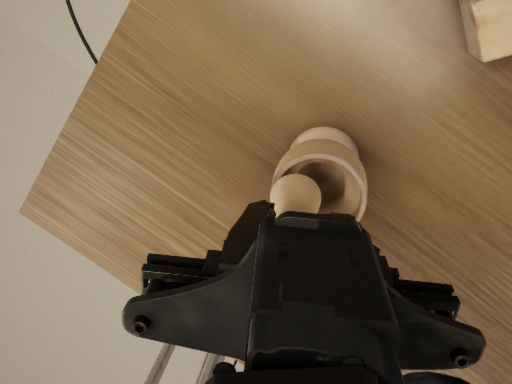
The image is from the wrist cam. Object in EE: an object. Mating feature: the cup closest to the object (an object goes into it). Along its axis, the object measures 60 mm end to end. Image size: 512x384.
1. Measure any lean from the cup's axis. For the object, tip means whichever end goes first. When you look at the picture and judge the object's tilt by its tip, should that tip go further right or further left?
The tip should go further right.

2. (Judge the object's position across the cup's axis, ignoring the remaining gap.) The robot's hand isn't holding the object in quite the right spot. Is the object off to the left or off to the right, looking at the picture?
It's off to the left.

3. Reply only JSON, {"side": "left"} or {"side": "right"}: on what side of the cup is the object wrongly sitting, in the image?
{"side": "left"}

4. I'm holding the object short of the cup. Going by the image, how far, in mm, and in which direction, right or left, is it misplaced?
10.7 mm, left

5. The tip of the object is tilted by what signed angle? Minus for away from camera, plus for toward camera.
-3.7°

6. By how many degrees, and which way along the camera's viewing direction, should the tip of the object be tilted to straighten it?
3.7° toward the camera
